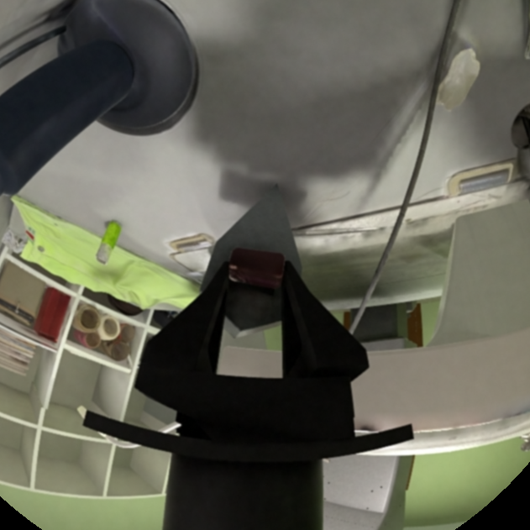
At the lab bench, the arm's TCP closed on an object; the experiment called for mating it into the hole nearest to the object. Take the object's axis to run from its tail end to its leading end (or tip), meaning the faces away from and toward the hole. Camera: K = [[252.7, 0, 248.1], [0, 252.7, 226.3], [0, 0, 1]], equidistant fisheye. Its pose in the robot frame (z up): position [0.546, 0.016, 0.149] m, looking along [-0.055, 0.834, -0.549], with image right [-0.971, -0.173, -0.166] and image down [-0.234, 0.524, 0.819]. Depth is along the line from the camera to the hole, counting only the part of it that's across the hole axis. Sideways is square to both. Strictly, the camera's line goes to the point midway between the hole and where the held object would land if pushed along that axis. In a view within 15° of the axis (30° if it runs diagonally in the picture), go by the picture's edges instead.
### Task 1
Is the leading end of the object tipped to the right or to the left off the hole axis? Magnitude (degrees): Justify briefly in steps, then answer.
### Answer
Leading end at (256, 275)
20 mm back along its center line: (253, 261)
If it were straight, that would be at (263, 262)
The difference has a component of 9.1 px to the left
At about 1.79 px/mm, that's 9.1 / 1.79 = 5.1 mm
Its tail end leans asin(5.1 / 20) = 15° that way, so its leading end points to the right
=> 15° right
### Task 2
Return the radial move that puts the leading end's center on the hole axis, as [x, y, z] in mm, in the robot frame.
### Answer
[0.1, 0.0, 0.3]
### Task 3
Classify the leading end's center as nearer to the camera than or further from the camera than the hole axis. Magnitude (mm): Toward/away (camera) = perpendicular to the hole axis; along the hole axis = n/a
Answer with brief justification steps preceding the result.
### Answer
Leading end at (256, 275), hole at (254, 278)
Gap along the axis ≈ 5.1 mm
Pushed straight in, it lands at (254, 278)
Its miss has a component of 0.5 px further from the camera
Scale that way ≈ 1.42 px/mm
Offset = 0.5 / 1.42 = 0.4 mm
=> 0.4 mm further
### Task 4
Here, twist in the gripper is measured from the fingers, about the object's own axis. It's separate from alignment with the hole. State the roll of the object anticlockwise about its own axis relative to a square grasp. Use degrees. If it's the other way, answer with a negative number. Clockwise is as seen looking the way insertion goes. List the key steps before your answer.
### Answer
Across its leading end, its midline runs from (232, 271) to (280, 279)
Square in the fingers, that would run from (231, 274) to (281, 275)
So it's rolled about 9° clockwise
=> -9
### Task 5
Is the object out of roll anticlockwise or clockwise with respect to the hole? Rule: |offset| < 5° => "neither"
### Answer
neither
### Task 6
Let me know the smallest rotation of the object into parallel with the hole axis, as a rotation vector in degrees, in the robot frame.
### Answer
[1, 0, -16]
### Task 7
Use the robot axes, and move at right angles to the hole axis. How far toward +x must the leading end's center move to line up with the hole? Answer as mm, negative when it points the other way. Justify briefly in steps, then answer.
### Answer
Move to the right ≈ 0.0 mm, along [-0.95, 0.00, 0.31]
Move further from the camera ≈ -0.4 mm, along [-0.31, 0.00, -0.95]
x: 0.0 × -0.95 + -0.4 × -0.31 = 0.1 mm
=> 0.1
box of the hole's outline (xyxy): [225, 260, 281, 297]
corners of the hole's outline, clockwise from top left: (231, 260), (281, 274), (277, 297), (225, 282)
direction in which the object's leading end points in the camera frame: [0.11, 0.55, 0.83]
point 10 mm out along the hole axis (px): (257, 272)
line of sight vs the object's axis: 23°
